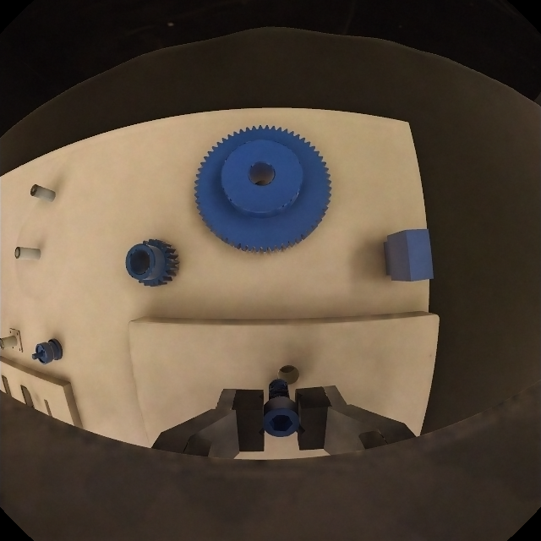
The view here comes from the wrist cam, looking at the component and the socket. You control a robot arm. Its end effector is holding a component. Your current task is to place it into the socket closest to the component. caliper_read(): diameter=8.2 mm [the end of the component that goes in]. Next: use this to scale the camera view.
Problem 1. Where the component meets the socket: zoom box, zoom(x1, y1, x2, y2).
zoom(220, 340, 320, 440)
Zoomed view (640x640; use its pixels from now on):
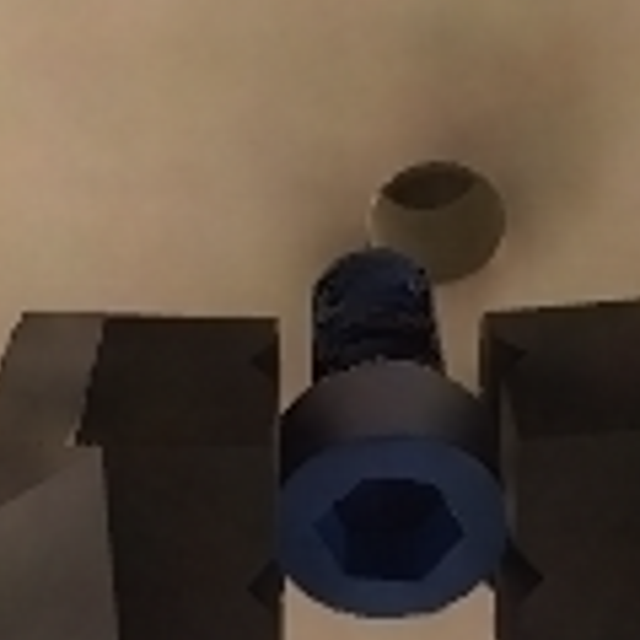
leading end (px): (372, 298)
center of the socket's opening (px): (436, 225)
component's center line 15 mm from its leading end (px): (379, 408)
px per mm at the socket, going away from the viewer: 13.1
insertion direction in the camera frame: [0.00, 0.01, 1.00]
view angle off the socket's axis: 24°
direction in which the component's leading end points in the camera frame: [0.00, 0.00, 1.00]
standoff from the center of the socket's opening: 2 mm
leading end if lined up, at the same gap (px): (438, 235)
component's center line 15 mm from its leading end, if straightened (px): (379, 405)
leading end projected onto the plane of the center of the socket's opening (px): (371, 287)

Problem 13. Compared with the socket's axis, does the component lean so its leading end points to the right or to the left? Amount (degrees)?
0°

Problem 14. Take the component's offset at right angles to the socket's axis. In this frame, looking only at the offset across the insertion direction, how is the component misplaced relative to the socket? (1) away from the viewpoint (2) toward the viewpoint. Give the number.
1

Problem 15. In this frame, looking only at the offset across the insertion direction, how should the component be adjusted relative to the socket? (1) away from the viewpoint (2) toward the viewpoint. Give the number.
2
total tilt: 1°
